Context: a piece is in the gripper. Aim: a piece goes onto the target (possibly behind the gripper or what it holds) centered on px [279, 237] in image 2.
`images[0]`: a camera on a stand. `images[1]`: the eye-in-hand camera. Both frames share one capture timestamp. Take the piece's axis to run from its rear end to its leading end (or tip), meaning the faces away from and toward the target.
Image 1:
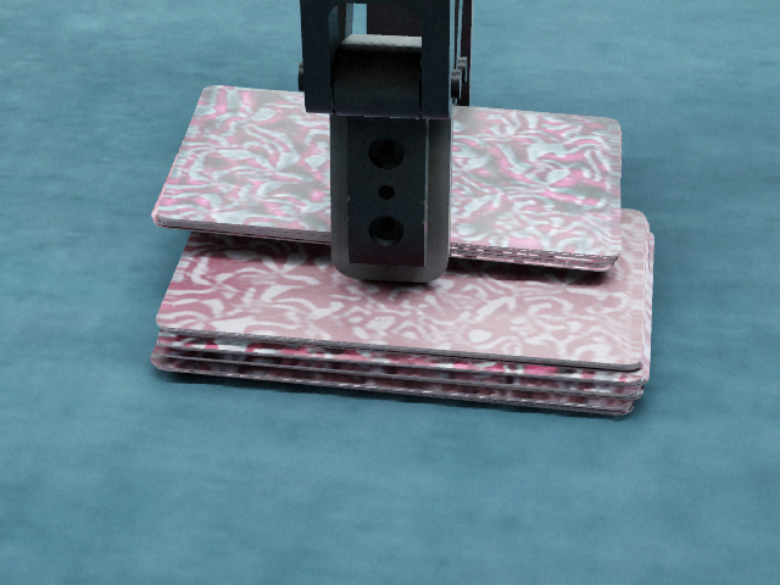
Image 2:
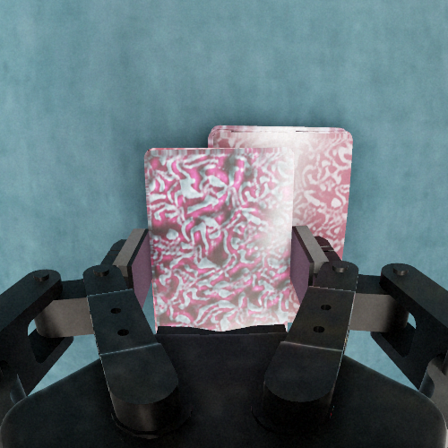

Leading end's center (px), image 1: x=395, y=177
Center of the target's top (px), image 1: x=412, y=264
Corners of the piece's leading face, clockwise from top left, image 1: x=204, y=93, x=619, y=131, x=615, y=273, x=147, y=227
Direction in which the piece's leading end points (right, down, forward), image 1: [-0.05, 0.85, 0.53]
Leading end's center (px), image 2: x=220, y=256
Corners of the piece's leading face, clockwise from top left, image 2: x=146, y=148, x=294, y=148, x=283, y=340, x=157, y=340
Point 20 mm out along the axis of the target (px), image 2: x=287, y=257
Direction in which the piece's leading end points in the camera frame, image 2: [0.01, -0.09, 1.00]
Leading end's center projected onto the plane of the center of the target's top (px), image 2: x=220, y=251
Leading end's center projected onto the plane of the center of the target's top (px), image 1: x=395, y=199

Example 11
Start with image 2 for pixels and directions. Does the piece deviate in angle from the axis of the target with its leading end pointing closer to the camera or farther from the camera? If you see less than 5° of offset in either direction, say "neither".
neither

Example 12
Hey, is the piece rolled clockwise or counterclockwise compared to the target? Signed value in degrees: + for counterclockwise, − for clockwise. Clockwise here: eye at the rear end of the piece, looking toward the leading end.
+1

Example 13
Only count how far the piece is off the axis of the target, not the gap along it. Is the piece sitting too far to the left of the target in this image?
Yes

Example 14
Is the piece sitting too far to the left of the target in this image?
Yes

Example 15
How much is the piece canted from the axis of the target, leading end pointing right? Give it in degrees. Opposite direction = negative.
-1

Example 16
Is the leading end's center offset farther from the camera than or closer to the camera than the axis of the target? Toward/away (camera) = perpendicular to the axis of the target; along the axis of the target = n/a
Farther

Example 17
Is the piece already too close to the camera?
No

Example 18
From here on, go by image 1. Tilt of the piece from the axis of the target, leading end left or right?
Left

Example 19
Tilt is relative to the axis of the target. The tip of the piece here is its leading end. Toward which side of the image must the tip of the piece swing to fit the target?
Right
